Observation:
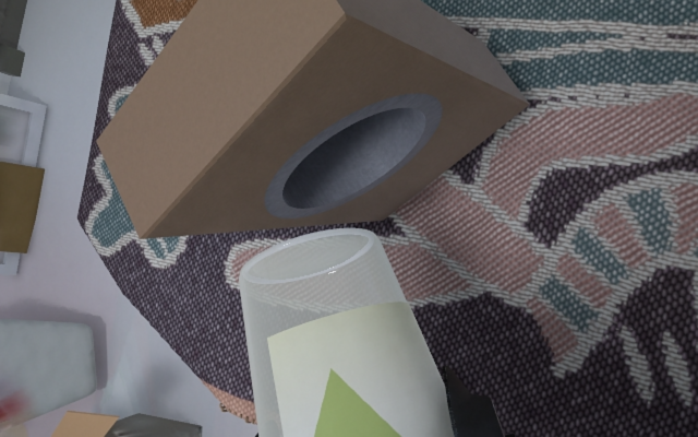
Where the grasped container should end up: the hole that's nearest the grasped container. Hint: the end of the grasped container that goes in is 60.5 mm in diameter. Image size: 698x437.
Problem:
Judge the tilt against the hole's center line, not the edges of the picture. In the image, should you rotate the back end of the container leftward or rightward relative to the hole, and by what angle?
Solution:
Rightward, 11°
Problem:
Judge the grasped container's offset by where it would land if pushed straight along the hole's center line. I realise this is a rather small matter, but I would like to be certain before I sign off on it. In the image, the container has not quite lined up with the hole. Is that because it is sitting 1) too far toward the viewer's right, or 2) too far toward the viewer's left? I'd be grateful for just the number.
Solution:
2
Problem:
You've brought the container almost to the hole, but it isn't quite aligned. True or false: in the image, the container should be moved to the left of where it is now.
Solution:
False
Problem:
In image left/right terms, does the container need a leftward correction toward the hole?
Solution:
No
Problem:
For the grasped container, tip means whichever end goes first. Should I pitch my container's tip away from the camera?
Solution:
No.
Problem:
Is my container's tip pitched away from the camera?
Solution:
Yes.
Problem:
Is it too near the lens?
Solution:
No
